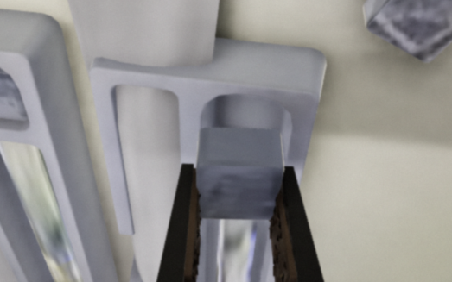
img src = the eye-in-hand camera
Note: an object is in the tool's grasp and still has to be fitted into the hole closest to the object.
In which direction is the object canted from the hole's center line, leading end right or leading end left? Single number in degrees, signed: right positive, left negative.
-8

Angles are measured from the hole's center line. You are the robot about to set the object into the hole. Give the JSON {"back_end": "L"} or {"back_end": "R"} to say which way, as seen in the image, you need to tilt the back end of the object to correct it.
{"back_end": "L"}

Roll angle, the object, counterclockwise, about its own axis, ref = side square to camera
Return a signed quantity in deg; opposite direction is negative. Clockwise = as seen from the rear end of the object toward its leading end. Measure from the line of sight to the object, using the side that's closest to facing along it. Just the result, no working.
-4

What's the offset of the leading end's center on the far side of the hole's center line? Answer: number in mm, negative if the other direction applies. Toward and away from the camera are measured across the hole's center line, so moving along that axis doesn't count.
-16.7

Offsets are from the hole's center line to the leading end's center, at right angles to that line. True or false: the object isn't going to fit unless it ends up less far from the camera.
False

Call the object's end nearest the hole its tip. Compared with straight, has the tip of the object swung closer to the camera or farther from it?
closer

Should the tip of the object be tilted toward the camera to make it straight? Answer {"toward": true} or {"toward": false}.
{"toward": false}
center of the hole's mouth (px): (245, 136)
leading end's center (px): (237, 155)
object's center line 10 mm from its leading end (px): (237, 177)
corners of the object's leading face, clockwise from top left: (198, 123), (281, 125), (271, 182), (199, 180)
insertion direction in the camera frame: [0.14, -0.67, 0.73]
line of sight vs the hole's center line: 44°
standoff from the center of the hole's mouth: 27.6 mm
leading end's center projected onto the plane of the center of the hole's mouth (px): (245, 105)
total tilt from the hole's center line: 9°
